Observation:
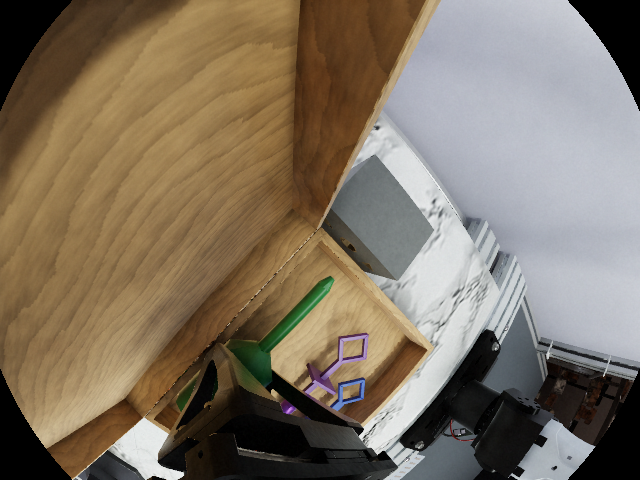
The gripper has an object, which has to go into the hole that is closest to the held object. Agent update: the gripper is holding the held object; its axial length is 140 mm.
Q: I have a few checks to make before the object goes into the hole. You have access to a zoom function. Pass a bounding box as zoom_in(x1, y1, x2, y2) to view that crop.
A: zoom_in(280, 200, 400, 320)
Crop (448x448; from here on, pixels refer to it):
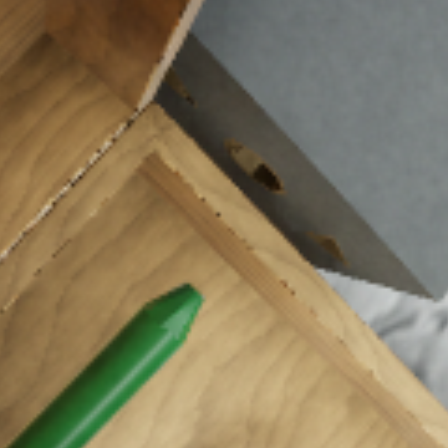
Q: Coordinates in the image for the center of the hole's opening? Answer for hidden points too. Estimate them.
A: (254, 167)
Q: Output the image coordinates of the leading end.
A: (196, 289)
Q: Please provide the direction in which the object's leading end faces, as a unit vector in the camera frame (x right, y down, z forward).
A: [0.69, -0.72, 0.11]
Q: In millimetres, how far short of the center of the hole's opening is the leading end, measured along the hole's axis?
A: 22.5 mm
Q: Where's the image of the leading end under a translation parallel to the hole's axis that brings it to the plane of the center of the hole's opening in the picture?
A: (284, 187)
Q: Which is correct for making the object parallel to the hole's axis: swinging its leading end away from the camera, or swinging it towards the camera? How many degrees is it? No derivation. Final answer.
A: away, 5 deg
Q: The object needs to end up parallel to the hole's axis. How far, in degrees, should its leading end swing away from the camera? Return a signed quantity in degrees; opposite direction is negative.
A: 5
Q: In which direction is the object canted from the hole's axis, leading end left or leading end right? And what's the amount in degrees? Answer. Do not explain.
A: right, 2 deg
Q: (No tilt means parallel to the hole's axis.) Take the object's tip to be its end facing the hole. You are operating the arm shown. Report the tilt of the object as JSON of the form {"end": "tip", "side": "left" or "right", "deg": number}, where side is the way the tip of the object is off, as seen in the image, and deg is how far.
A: {"end": "tip", "side": "right", "deg": 2}
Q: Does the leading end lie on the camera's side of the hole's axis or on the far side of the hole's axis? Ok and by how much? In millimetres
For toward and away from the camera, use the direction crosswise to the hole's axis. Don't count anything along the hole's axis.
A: Unclear from this view: somewhere between 5.0 mm to the camera's side and 6.0 mm to the far side. I'd look again from closer, or from another side.
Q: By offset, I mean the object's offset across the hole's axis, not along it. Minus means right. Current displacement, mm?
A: -6.1 mm
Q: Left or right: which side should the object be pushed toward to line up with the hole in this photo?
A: left
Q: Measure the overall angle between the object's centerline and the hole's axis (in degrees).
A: 5 deg
